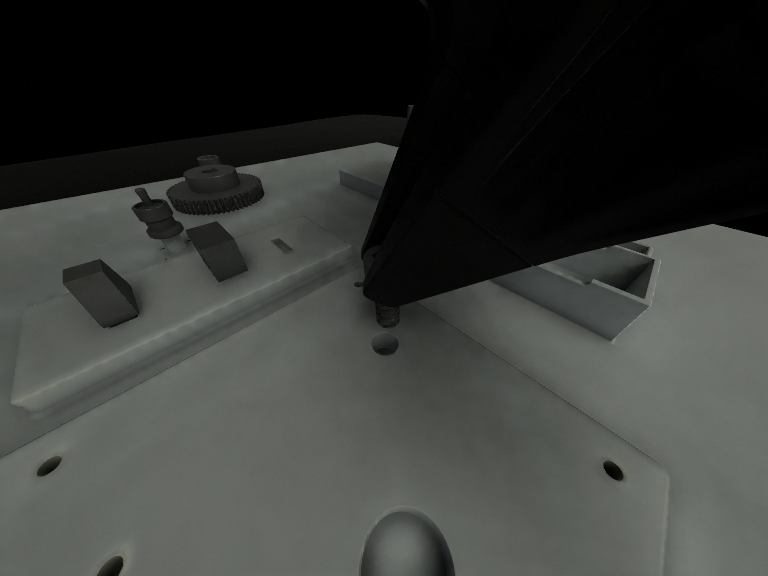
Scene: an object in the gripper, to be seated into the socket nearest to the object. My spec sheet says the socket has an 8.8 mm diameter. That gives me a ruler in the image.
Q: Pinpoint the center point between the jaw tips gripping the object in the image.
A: [377, 281]
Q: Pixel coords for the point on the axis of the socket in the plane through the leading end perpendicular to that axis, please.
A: [384, 342]
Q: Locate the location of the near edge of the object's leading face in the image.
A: [387, 329]
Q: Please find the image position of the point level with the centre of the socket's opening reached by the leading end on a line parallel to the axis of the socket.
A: [388, 320]
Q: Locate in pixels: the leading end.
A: [388, 320]
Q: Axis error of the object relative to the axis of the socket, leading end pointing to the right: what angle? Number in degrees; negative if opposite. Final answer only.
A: 3.6
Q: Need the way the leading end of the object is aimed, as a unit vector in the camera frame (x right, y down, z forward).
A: [0.04, 0.75, 0.66]
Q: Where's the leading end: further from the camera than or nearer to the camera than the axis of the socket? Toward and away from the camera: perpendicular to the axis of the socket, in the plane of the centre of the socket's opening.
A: further
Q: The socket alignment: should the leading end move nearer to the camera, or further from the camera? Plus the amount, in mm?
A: nearer, 9.7 mm
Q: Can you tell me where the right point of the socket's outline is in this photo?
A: [398, 343]
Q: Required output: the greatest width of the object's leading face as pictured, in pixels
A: 23 px
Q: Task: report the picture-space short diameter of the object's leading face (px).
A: 17 px
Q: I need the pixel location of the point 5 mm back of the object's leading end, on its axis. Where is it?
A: [387, 310]
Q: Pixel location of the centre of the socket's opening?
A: [384, 343]
